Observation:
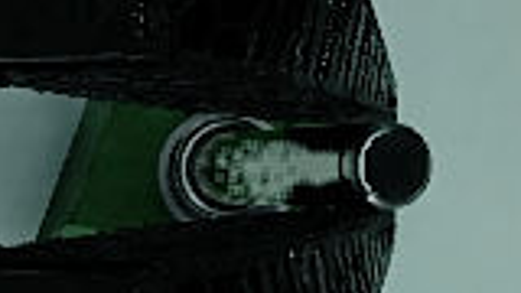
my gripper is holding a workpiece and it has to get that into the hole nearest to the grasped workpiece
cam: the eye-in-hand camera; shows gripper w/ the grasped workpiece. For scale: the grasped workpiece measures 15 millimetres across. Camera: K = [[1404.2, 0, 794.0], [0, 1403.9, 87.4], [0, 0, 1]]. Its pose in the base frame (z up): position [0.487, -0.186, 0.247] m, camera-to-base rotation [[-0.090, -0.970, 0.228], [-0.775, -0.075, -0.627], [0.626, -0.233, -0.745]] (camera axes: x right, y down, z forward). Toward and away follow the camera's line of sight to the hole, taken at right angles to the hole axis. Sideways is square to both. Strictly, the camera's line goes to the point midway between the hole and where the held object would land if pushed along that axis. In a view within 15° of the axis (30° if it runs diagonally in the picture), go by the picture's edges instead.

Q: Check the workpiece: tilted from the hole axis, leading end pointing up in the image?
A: yes
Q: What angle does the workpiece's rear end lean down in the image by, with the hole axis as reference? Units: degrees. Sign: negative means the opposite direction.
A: 10
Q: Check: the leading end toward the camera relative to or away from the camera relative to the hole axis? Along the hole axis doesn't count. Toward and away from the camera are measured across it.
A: toward
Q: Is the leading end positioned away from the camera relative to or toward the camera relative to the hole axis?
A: toward
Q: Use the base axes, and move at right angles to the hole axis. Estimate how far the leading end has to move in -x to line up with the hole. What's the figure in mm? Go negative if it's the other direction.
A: -0.6
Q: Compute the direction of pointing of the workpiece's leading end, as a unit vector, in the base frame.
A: [0.18, 0.04, -0.98]
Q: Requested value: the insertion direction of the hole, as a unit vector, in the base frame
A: [0.00, 0.00, -1.00]
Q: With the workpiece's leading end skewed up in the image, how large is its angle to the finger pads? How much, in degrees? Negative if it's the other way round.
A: 0
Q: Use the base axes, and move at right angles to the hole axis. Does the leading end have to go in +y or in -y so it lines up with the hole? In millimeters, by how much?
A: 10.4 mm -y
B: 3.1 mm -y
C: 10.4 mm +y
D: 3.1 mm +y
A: B
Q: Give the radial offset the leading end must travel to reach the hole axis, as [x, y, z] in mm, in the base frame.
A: [0.6, -3.1, 0.0]
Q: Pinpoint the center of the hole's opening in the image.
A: [229, 174]
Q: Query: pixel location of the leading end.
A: [224, 168]
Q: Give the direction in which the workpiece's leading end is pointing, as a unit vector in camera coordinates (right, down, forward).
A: [-0.66, 0.05, 0.75]
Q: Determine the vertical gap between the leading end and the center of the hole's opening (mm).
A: 7.8 mm
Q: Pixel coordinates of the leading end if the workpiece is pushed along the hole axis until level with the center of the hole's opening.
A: [208, 177]
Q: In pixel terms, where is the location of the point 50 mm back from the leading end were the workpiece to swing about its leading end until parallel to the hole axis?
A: [354, 91]
